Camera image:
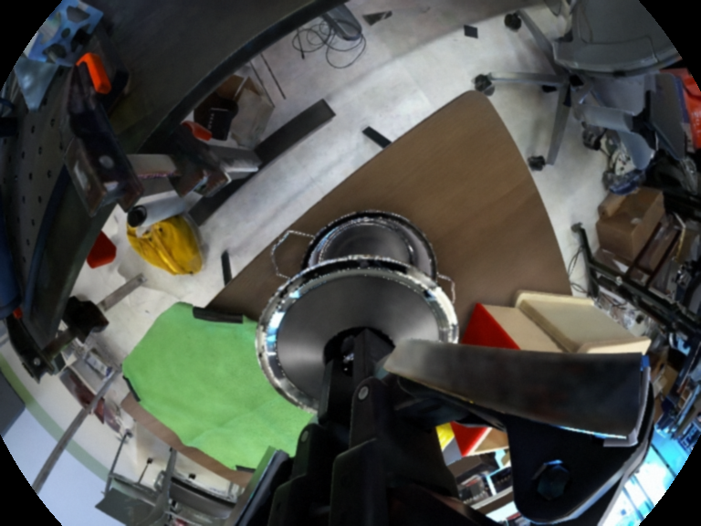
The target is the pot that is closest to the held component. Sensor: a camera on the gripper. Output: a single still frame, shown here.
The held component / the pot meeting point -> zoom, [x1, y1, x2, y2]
[170, 170, 490, 490]
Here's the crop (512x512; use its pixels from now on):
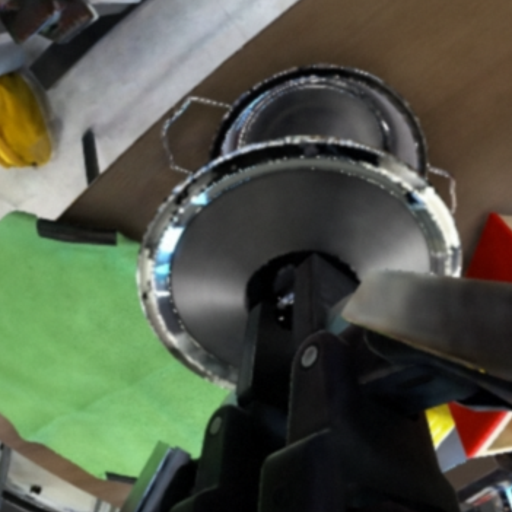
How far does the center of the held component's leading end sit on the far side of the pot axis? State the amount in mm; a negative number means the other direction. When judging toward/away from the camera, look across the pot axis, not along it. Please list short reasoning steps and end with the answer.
Leading end at [302, 291], pot at [321, 178]
Gap along the axis ≈ 69.2 mm
Pushed straight on, it lands at [290, 192]
Its miss has a component of 7.4 px away from the camera
Scale that way ≈ 2.05 px/mm
Offset = 7.4 / 2.05 = 3.6 mm
Answer: 3.6
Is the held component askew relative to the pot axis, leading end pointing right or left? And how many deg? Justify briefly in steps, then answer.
Leading end at [302, 291]
10 mm back along its center line: [305, 313]
If it were straight, that would be at [305, 313]
The difference has a component of 0.3 px right
At about 3.56 px/mm, that's 0.3 / 3.56 = 0.1 mm
Its back end leans asin(0.1 / 10) = 1° that way, so its leading end points left
Answer: left, 1 degree
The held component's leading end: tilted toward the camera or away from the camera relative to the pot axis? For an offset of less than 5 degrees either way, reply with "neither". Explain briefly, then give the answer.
If it were straight, the held component would be seen about 39° from end-on
It's seen about 38° from end-on
Its back end leans 39 - 38 = 1° toward the camera, so its leading end points away from the camera
Answer: neither
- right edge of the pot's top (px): [430, 154]
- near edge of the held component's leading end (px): [271, 163]
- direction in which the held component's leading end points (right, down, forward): [-0.05, -0.32, 0.94]
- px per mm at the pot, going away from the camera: 2.1
